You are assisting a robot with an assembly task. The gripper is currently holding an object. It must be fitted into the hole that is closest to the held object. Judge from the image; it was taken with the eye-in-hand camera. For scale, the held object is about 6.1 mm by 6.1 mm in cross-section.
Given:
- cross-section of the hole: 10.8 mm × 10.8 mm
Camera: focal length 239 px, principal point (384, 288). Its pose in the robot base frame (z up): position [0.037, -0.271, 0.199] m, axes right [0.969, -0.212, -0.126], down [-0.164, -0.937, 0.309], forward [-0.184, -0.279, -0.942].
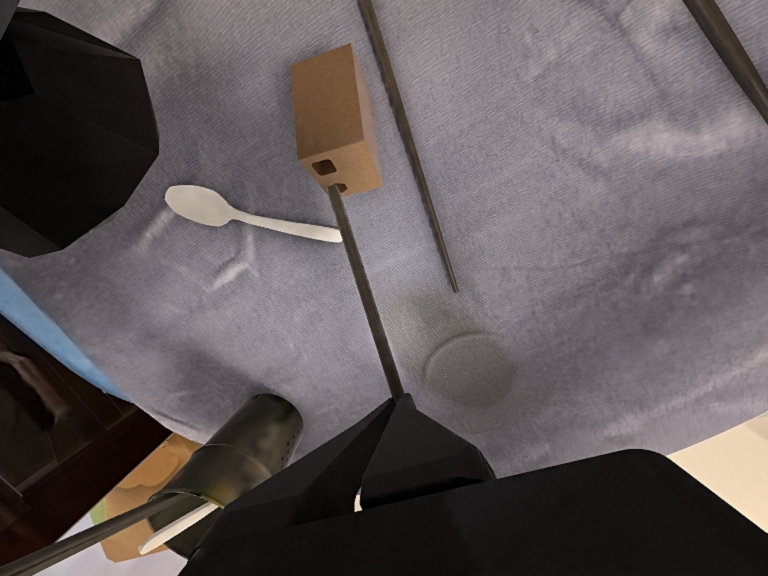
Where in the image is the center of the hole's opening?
(324, 167)
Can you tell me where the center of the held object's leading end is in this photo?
(332, 186)
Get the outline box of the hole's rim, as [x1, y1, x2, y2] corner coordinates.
[310, 158, 338, 176]
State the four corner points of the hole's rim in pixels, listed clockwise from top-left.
(310, 163), (329, 158), (338, 171), (319, 176)
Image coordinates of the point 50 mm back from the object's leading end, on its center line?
(359, 272)
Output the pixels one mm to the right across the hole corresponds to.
1.9
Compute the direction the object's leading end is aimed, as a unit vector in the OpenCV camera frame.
[-0.31, -0.93, 0.17]
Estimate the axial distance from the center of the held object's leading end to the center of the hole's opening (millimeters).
9.0 mm
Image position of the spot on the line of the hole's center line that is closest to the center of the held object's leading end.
(326, 183)
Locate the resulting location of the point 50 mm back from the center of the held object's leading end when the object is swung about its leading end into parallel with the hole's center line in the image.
(341, 276)
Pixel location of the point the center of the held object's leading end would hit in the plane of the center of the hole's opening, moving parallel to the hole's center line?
(330, 172)
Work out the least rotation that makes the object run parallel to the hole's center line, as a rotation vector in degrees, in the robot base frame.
[-2, -5, -9]
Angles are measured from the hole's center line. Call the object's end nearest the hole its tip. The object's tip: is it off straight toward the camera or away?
Away, by 2°.
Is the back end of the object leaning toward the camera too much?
Yes
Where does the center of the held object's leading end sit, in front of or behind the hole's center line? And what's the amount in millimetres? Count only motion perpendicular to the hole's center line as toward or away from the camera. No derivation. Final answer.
Behind, 3.5 mm
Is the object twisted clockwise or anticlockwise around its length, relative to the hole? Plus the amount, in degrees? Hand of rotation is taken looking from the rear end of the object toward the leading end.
Can't tell exactly from this view: probably between 36 degrees clockwise and 6 degrees clockwise. I'd look again from closer, or from another side.
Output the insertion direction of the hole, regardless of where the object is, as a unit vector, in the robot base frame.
[0.00, 0.89, -0.45]
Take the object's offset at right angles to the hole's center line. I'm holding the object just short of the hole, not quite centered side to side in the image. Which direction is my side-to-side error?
Rightward.
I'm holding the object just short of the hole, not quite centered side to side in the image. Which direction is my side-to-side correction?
Leftward.
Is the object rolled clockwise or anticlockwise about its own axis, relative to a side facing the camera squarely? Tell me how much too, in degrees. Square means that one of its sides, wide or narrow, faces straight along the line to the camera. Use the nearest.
Hard to tell from this view: somewhere between 1 degree clockwise and 29 degrees anticlockwise. I'd look again from closer, or from another side.
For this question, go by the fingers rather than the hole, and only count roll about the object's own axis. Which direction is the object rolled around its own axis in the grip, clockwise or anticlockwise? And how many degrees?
Can't tell exactly from this view: probably between 17 degrees clockwise and 13 degrees anticlockwise. A closer look or another angle would help.
